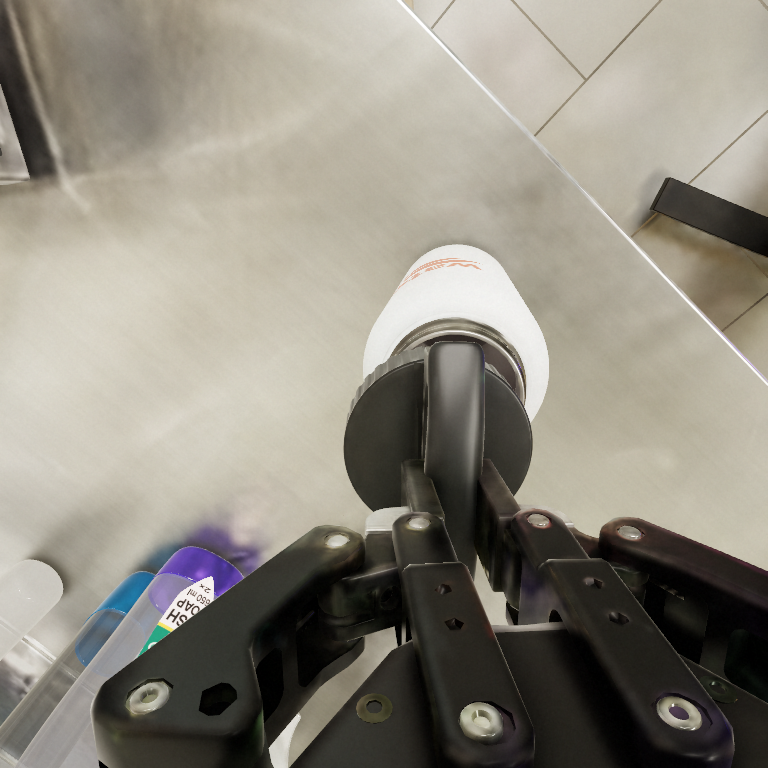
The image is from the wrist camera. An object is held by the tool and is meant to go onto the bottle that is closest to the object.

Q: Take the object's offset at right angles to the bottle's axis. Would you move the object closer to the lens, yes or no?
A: Yes

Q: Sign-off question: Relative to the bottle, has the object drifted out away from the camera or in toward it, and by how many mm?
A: Out away from the camera, 6.1 mm

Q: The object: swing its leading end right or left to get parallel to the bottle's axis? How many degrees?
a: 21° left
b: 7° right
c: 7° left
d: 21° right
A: b

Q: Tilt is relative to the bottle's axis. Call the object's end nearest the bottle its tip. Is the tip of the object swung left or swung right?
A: It's swung left.

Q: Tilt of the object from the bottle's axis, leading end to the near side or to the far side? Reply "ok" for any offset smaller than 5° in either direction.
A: ok

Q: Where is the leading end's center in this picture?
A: (433, 430)

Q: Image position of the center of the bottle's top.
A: (453, 398)

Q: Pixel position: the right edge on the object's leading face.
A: (520, 432)

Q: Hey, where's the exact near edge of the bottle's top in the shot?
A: (458, 329)

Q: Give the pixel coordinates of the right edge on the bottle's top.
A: (525, 403)

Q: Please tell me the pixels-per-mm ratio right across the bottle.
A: 2.4

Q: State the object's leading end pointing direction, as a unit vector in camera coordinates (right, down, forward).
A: [-0.01, -0.27, 0.96]

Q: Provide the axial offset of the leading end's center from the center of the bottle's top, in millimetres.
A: 21.8 mm

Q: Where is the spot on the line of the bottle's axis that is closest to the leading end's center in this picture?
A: (453, 417)

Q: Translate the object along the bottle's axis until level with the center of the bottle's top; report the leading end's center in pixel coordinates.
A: (435, 410)

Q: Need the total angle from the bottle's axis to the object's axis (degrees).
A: 8°
